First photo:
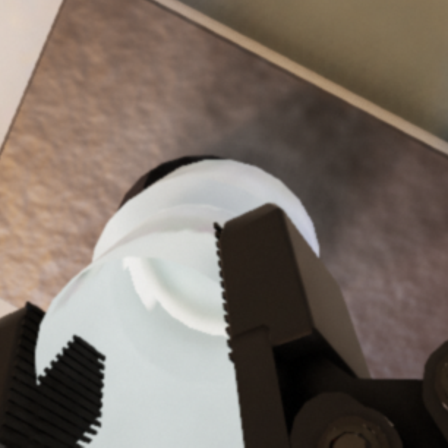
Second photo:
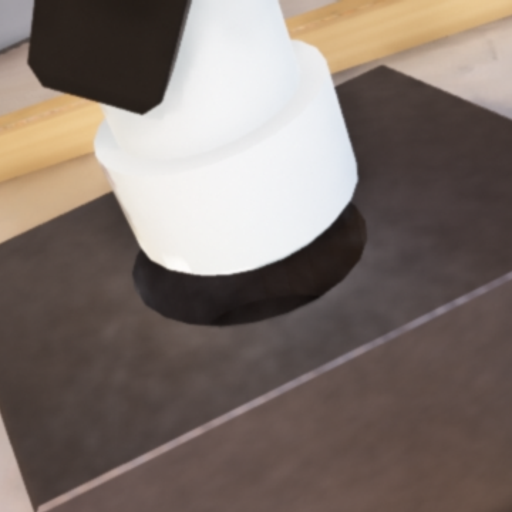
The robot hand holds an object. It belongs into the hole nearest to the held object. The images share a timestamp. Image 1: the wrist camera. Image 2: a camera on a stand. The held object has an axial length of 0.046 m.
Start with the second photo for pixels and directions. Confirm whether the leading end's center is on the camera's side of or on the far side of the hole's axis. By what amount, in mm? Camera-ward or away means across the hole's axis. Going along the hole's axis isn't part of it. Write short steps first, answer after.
The second photo: leading end at (246, 207), hole at (244, 248)
The first photo: leading end at (221, 254), hole at (202, 251)
Let g be the gap along the axis, d the offset away from the second photo's camera, and s the offset to the right in the second photo
s ≈ 2.0 mm
In the second photo it looks 6.4 mm out along the axis: 0.84 g + 0.55 d = 6.4
In the first photo it looks -0.8 mm out along the axis: 0.39 g - 0.83 d + 0.4 s = -0.8
Solving: g = 4.9 mm, d = 4.2 mm
Answer: far side, 4.2 mm

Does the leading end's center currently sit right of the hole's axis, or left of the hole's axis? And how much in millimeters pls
right, 2.0 mm

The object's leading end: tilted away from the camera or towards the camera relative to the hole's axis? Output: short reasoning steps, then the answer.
If it were straight, the object would be seen about 59° from end-on
It's seen about 58° from end-on
Its tail end leans 59 - 58 = 1° towards the camera, so its leading end points away from the camera
Answer: away

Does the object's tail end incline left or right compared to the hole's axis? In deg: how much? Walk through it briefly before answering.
Leading end at (246, 207)
30 mm back along its center line: (183, 45)
If it were straight, that would be at (199, 37)
The difference has a component of 17.4 px left
At about 6.96 px/mm, that's 17.4 / 6.96 = 2.5 mm
Its tail end leans asin(2.5 / 30) = 5° that way, so its leading end points right
Answer: left, 5 degrees

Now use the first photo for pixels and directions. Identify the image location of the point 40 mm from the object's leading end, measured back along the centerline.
(161, 360)

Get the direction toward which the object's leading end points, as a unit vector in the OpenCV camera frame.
[0.25, -0.17, 0.95]

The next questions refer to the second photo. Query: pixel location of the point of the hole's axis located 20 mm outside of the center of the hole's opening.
(214, 142)

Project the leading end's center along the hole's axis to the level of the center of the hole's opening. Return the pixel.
(252, 231)

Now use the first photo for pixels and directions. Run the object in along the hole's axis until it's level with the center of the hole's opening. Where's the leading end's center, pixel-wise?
(223, 245)

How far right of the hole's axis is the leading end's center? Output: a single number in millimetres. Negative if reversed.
+3.8

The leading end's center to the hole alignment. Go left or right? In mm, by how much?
left, 3.8 mm

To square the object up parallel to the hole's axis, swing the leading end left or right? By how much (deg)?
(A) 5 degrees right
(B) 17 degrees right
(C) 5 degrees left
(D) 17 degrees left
C

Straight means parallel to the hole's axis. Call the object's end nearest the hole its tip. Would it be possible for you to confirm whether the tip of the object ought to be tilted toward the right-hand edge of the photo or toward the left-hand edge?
It ought to be tilted toward the left-hand edge.
